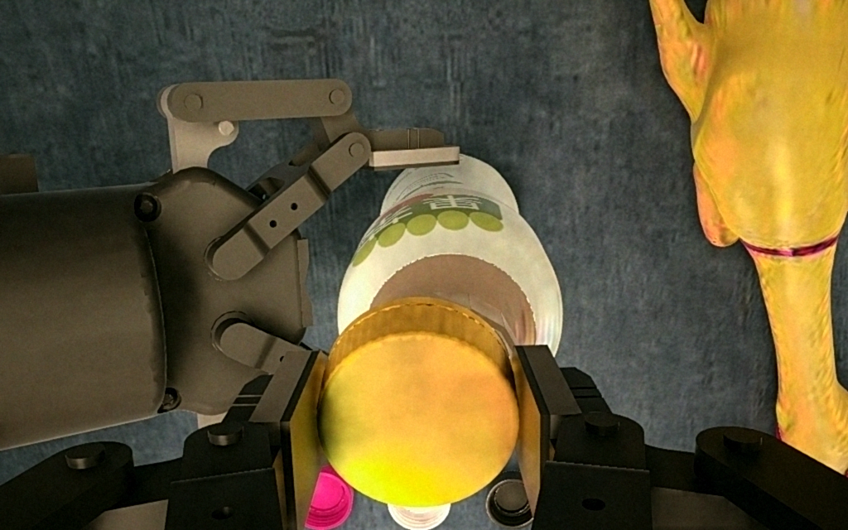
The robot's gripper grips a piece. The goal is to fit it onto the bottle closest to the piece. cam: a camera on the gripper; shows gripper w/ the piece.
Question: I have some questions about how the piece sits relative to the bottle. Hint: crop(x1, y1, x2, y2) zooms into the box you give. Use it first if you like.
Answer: crop(220, 160, 590, 530)
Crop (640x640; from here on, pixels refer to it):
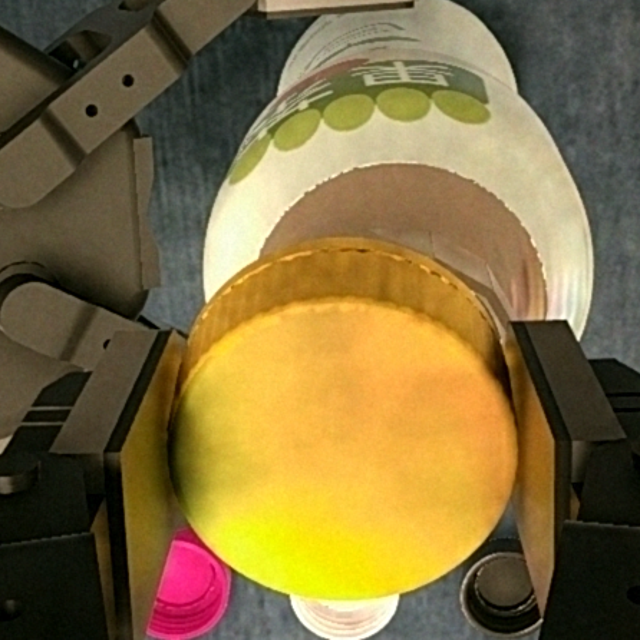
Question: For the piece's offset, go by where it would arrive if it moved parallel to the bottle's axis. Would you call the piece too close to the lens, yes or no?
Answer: Yes
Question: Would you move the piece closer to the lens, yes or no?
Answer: No
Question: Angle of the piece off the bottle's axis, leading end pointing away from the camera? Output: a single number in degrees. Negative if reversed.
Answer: -7.5
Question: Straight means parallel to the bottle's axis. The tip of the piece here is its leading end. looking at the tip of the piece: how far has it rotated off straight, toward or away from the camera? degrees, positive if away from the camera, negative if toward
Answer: -7.5°
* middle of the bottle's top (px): (398, 379)
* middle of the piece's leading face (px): (344, 385)
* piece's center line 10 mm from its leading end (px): (343, 428)
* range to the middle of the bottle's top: 17.2 cm
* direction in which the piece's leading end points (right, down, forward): [0.01, -0.35, 0.94]
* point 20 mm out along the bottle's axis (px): (402, 444)
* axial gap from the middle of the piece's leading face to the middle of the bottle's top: 10 mm
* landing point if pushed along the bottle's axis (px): (345, 356)
